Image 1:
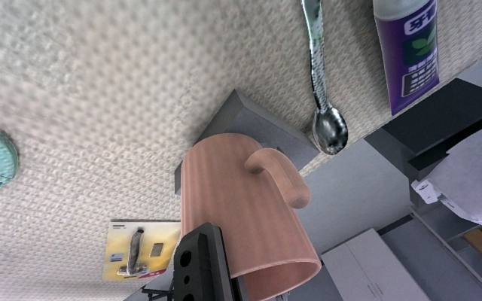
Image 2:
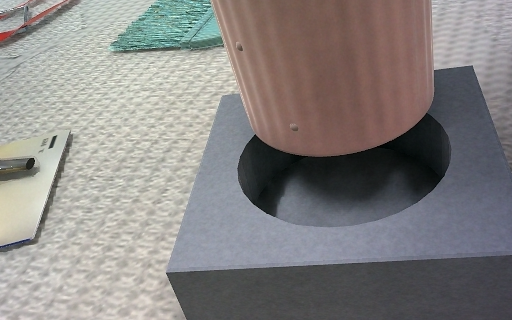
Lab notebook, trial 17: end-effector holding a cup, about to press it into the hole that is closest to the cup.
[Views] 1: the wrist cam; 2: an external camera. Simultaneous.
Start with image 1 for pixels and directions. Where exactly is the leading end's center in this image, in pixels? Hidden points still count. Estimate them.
(224, 164)
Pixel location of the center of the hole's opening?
(250, 173)
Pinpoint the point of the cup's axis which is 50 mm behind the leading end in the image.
(236, 214)
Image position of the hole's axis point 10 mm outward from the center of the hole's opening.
(253, 180)
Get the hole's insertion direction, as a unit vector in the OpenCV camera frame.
[-0.26, -0.65, 0.71]
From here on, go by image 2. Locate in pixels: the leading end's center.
(339, 102)
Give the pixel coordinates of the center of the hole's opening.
(339, 152)
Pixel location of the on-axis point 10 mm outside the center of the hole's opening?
(336, 130)
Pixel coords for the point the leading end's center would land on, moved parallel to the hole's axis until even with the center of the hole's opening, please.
(339, 105)
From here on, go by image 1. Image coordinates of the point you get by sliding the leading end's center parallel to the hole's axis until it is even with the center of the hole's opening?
(224, 164)
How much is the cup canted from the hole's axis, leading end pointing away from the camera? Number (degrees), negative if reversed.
-1
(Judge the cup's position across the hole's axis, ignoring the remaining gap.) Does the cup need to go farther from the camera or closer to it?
Farther from the camera, by 24.9 mm.
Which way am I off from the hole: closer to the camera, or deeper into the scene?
Closer to the camera.
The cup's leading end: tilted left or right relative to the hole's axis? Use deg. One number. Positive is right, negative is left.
1
